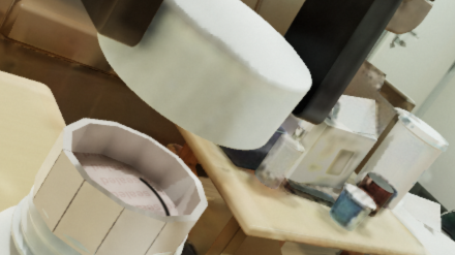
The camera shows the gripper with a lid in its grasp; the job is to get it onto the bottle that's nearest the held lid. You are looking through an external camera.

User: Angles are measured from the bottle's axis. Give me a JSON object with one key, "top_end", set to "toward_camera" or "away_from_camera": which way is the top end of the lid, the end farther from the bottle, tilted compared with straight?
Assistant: {"top_end": "toward_camera"}
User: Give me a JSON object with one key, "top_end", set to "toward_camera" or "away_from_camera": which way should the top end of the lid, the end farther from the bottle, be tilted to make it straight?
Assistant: {"top_end": "away_from_camera"}
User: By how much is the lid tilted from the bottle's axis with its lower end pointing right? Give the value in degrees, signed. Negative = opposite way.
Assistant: -3
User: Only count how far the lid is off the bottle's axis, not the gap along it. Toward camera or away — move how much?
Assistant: 2 mm away from the camera.
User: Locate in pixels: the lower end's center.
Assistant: [188, 80]
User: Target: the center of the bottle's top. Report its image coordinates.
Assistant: [138, 167]
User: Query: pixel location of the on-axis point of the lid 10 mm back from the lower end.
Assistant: [213, 45]
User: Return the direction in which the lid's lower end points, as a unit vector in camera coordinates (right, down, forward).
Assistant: [-0.59, 0.74, 0.32]
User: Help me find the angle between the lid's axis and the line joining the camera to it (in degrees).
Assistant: 68
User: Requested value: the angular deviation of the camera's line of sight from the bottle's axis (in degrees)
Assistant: 64
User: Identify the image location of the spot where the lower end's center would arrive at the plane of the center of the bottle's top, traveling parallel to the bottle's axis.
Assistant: [131, 168]
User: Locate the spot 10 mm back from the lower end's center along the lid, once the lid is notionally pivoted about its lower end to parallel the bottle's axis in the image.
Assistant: [211, 43]
